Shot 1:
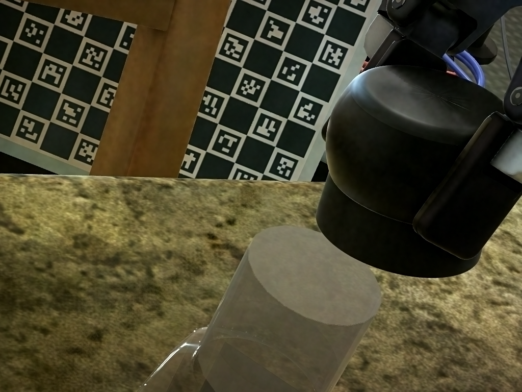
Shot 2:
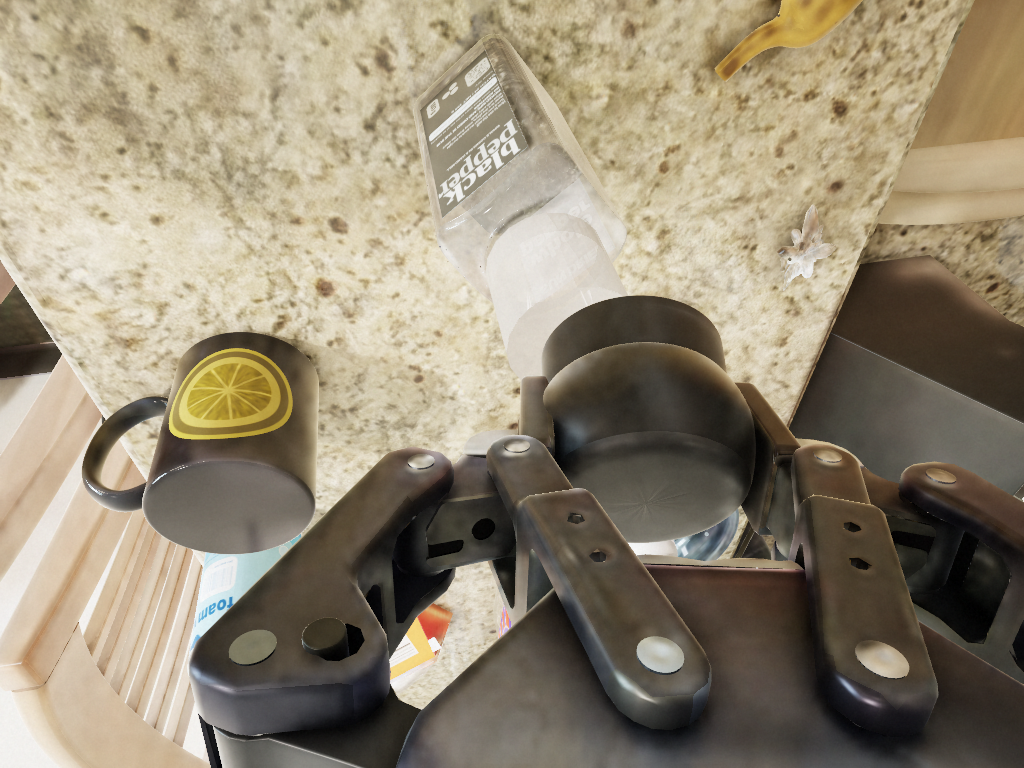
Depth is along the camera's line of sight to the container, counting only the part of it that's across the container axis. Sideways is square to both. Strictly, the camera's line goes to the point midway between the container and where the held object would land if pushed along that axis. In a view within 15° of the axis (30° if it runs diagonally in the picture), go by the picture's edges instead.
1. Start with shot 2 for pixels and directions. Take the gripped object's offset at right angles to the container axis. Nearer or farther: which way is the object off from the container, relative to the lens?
Nearer

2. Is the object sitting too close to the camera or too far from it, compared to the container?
Too close

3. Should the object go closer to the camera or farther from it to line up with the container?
Farther

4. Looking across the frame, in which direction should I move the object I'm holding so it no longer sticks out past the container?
To the left.

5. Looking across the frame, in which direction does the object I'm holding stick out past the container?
To the right.

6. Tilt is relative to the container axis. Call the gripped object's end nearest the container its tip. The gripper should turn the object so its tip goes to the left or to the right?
So the tip goes to the left.
